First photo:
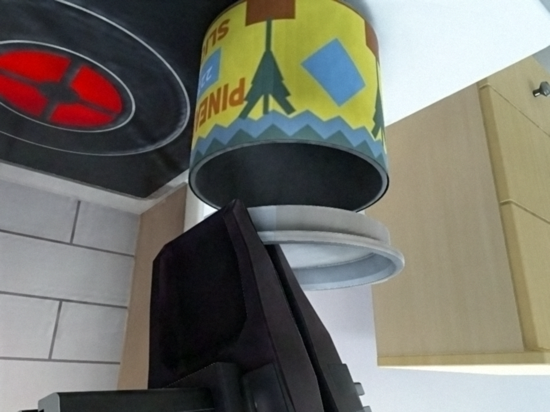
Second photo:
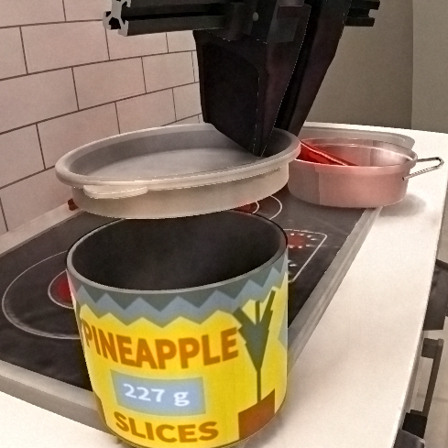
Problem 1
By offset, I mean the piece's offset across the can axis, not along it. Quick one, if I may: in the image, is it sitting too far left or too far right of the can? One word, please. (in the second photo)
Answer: right

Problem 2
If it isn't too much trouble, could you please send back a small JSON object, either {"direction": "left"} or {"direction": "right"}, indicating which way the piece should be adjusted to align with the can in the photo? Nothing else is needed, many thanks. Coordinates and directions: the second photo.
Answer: {"direction": "left"}

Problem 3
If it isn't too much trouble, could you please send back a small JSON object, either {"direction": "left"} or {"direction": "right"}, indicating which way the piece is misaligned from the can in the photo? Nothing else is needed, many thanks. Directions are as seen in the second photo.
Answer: {"direction": "right"}
